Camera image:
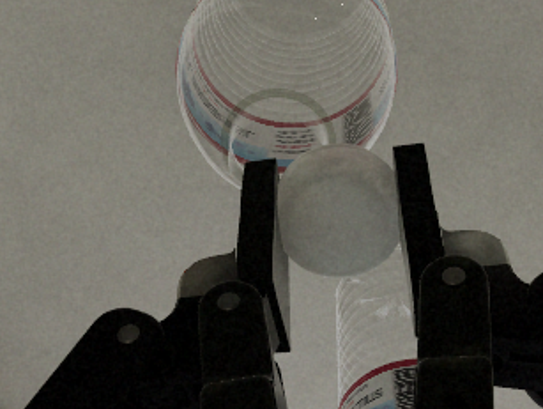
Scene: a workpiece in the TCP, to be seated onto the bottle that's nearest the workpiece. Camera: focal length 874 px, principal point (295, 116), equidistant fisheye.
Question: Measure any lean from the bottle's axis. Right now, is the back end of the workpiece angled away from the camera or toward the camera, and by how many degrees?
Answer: Toward the camera, 6 degrees
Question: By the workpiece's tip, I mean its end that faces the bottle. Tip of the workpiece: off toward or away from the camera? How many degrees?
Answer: Away, 6°
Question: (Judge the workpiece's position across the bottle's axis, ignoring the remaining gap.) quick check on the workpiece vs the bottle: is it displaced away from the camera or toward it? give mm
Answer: away from the camera, 5.9 mm
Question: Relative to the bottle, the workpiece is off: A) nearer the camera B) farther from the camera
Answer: B
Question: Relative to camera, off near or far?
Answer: Far
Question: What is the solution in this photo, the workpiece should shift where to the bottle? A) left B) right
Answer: A
